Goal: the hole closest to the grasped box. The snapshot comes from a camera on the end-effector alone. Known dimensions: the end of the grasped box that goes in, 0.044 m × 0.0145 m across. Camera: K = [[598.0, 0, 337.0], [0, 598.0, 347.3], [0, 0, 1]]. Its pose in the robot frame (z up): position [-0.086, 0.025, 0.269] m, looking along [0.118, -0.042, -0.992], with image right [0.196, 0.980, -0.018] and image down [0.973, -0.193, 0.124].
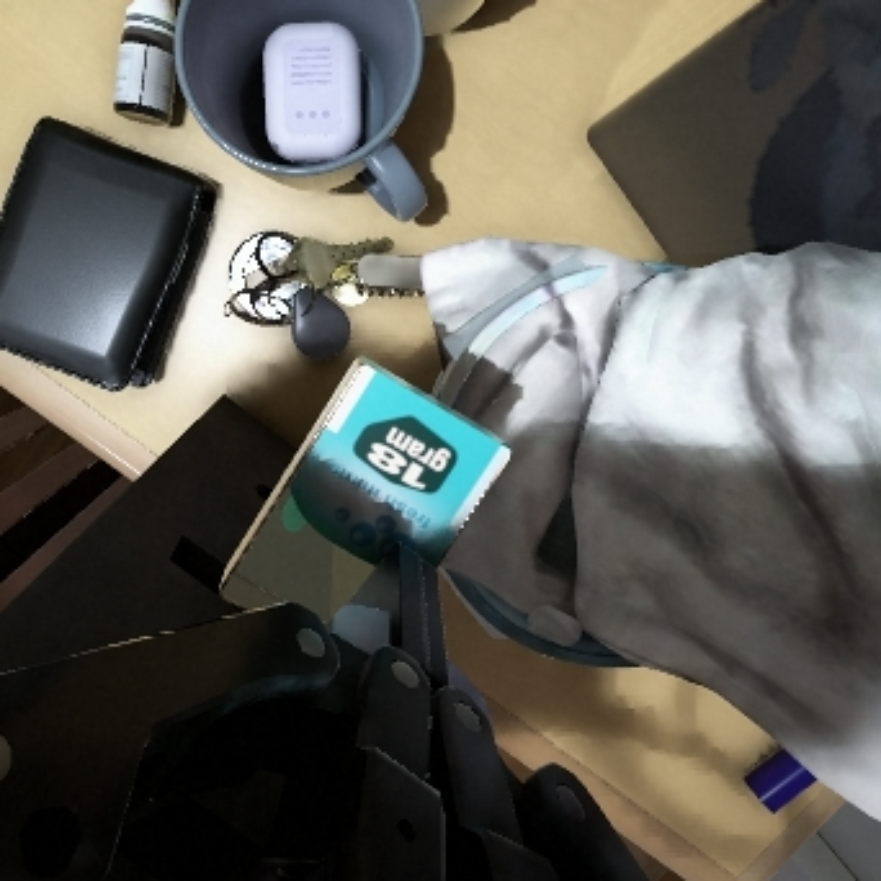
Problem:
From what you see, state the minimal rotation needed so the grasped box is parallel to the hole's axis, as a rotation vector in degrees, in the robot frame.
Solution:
[1, 1, -7]

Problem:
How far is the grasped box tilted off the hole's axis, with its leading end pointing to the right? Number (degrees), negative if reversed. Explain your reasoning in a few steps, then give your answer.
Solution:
Leading end at (291, 621)
50 mm back along its center line: (391, 460)
If it were straight, that would be at (412, 475)
The difference has a component of 25.7 px to the left
At about 4.06 px/mm, that's 25.7 / 4.06 = 6.3 mm
Its tail end leans asin(6.3 / 50) = 7° that way, so its leading end points to the right
So: 7

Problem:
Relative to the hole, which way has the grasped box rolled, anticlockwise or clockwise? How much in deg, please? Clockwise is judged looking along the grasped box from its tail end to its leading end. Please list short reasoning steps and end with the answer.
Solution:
Across its leading end, its midline runs from (219, 581) to (362, 661)
Matched to the hole, that would run from (219, 581) to (362, 661)
So it's rolled about 0°
So: 0 deg

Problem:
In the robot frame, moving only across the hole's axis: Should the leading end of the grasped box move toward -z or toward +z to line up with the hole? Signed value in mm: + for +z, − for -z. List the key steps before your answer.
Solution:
Move to the right ≈ -16.1 mm, along [0.73, 0.64, 0.24]
Move away from the viewer ≈ 11.3 mm, along [0.18, 0.16, -0.97]
z: -16.1 × 0.24 + 11.3 × -0.97 = -14.8 mm
So: -14.8

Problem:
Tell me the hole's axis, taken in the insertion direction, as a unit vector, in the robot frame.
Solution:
[0.65, -0.76, 0.00]

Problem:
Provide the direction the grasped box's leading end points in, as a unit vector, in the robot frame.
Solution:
[0.74, -0.67, 0.02]

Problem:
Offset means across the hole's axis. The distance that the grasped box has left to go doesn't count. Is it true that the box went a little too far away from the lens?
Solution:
No

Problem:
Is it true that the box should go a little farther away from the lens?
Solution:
Yes
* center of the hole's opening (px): (238, 592)
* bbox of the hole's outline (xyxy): [167, 534, 302, 654]
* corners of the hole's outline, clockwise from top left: (182, 534), (302, 622), (298, 654), (167, 558)
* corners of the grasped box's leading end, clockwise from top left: (225, 568), (361, 645), (363, 679), (214, 595)
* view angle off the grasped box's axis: 62 deg
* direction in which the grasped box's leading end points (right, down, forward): [-0.51, 0.85, 0.10]
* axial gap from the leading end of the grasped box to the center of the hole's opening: 10.4 mm
